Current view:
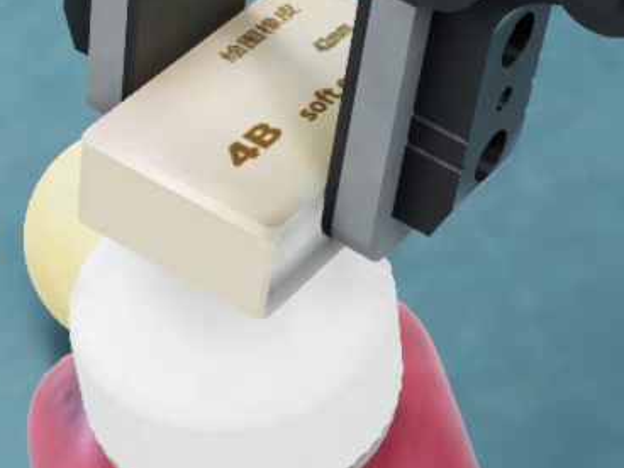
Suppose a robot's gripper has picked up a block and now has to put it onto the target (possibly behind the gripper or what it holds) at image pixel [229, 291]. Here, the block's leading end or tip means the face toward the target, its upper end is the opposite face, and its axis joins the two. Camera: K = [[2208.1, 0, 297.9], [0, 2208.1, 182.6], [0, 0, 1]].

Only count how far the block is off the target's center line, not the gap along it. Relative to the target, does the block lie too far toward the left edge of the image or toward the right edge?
It lies too far toward the right edge.
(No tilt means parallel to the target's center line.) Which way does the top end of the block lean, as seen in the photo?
Right
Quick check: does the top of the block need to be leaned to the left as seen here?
Yes.
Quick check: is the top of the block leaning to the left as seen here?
No.
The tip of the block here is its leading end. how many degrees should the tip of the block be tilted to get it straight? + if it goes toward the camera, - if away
-4°
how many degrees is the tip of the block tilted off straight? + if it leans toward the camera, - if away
+4°
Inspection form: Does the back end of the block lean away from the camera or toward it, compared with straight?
The back end leans 4° away from the camera.
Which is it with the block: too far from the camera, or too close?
Too far from the camera, 7 mm.
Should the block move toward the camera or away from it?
toward
